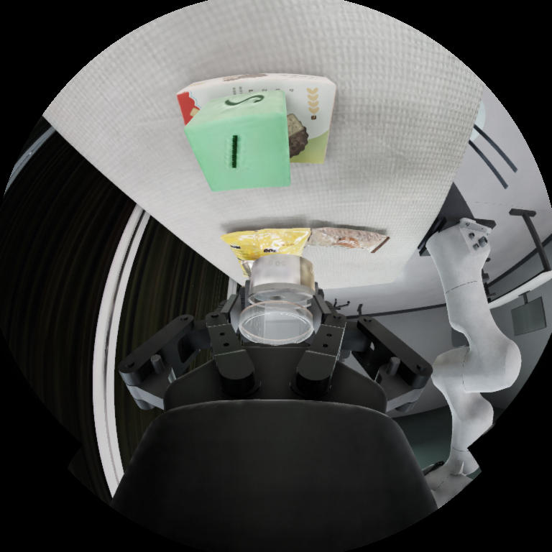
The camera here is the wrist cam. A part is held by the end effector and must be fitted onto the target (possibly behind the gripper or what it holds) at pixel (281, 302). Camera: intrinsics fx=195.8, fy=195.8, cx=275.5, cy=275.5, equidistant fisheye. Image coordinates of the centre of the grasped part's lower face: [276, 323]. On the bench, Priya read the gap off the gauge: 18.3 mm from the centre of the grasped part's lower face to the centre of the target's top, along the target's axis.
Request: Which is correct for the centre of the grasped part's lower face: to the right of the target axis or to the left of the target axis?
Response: left
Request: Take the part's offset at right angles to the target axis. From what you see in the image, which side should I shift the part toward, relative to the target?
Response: The right
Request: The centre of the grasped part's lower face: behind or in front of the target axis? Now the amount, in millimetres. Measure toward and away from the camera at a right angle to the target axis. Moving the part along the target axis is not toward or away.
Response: Can't tell exactly from this view: somewhere between 2.0 mm in front and 12.0 mm behind. A closer look or another angle would help.
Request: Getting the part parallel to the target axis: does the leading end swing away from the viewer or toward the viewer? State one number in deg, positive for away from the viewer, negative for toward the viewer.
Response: -23
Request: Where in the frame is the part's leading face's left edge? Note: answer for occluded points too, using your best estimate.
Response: [239, 322]
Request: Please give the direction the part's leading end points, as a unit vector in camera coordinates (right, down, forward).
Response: [0.02, -0.70, 0.71]
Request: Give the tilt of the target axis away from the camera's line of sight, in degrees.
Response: 75°
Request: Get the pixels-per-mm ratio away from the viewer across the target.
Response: 0.3
